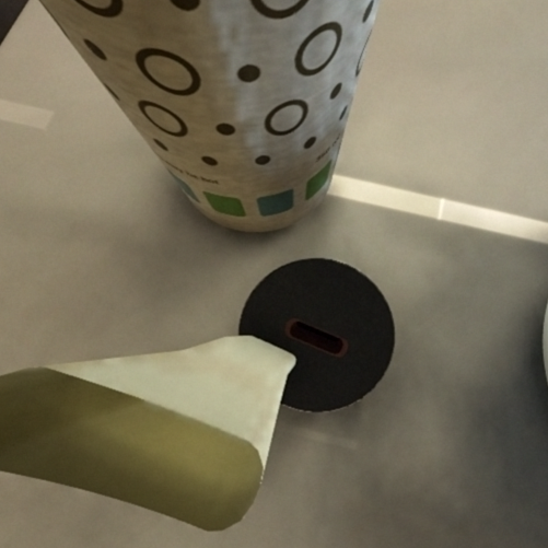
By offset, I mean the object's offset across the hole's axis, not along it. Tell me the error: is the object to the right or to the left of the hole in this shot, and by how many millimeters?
To the left, 9.8 millimeters

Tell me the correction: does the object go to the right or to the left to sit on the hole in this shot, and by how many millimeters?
To the right, 9.8 millimeters

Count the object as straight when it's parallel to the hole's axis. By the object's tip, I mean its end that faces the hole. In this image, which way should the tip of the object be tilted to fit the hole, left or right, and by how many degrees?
Right, 3 degrees

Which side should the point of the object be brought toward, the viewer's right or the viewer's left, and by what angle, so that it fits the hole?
The viewer's right, 3°

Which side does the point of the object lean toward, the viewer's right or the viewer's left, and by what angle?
The viewer's left, 3°

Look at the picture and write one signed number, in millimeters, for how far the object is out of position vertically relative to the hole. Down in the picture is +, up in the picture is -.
+2.1 mm

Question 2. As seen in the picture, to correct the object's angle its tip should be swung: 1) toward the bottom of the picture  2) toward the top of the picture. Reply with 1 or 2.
2

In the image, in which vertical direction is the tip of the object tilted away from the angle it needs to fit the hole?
Down

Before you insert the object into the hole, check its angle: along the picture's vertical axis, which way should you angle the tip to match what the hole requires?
Up
